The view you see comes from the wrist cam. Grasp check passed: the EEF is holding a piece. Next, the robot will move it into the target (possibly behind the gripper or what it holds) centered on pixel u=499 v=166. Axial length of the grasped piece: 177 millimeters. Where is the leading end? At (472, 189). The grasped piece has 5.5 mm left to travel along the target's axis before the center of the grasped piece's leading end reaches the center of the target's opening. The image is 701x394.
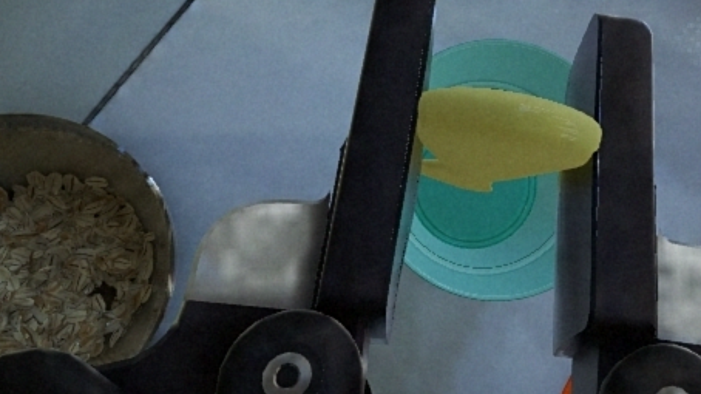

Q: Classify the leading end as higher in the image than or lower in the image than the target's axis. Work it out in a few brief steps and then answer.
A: Leading end at (472, 189), target at (499, 166)
Gap along the axis ≈ 5.5 mm
Pushed straight in, it lands at (471, 189)
Its miss has a component of 23.3 px down in the image
Scale that way ≈ 3.07 px/mm
Offset = 23.3 / 3.07 = 7.6 mm
=> Lower
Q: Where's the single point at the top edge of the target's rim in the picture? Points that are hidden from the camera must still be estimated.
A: (500, 42)
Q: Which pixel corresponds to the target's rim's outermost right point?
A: (622, 168)
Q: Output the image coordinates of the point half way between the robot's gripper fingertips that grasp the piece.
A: (509, 42)
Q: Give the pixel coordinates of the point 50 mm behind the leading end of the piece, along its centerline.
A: (481, 181)
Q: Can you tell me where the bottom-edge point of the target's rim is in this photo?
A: (498, 297)
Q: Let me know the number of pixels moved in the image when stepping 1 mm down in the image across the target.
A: 3.1
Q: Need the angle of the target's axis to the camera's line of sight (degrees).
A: 7°
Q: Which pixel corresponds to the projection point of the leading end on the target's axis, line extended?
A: (501, 165)
